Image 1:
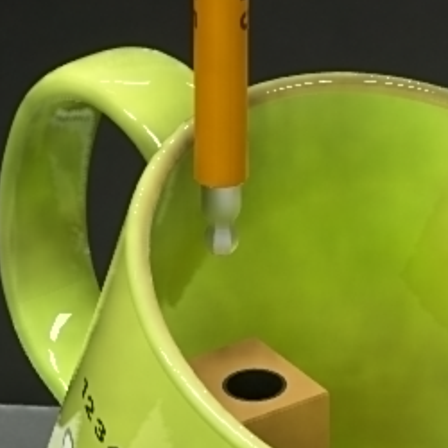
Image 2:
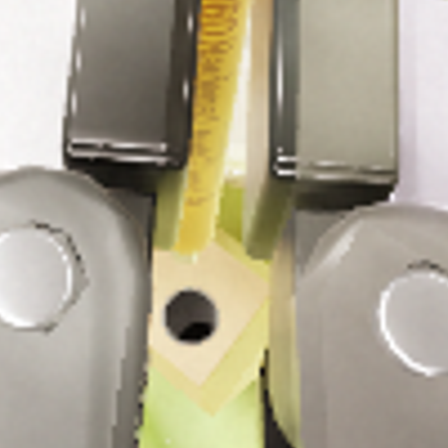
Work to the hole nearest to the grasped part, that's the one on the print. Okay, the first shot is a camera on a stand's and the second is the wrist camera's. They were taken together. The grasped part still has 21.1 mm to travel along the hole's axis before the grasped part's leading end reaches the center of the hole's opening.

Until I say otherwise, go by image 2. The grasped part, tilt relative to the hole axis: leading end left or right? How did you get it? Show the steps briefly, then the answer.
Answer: Leading end at (185, 250)
50 mm back along its center line: (196, 133)
If it were straight, that would be at (151, 139)
The difference has a component of 45.1 px right
At about 8.4 px/mm, that's 45.1 / 8.4 = 5.4 mm
Its tail end leans asin(5.4 / 50) = 6° that way, so its leading end points left
Answer: Left
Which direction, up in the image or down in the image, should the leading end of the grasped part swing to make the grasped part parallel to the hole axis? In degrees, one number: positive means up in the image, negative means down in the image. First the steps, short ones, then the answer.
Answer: Leading end at (185, 250)
50 mm back along its center line: (196, 133)
If it were straight, that would be at (151, 139)
The difference has a component of 4.0 px up in the image
At about 8.02 px/mm, that's 4.0 / 8.02 = 0.5 mm
Its tail end leans asin(0.5 / 50) = 1° that way, so its leading end points down in the image
Answer: +1
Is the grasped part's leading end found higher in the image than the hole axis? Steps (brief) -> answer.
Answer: Leading end at (185, 250), hole at (190, 316)
Gap along the axis ≈ 21.1 mm
Pushed straight in, it lands at (195, 285)
Its miss has a component of 31.1 px up in the image
Scale that way ≈ 6.24 px/mm
Offset = 31.1 / 6.24 = 5.0 mm
Answer: Yes
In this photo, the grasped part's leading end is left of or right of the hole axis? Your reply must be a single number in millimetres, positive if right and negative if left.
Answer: +1.2
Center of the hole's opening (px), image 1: (254, 384)
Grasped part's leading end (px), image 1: (221, 251)
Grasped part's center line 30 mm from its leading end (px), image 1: (220, 55)
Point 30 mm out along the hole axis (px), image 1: (250, 204)
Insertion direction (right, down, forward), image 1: [0.00, 0.88, 0.48]
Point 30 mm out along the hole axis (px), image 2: (174, 269)
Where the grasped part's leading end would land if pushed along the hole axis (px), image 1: (224, 376)
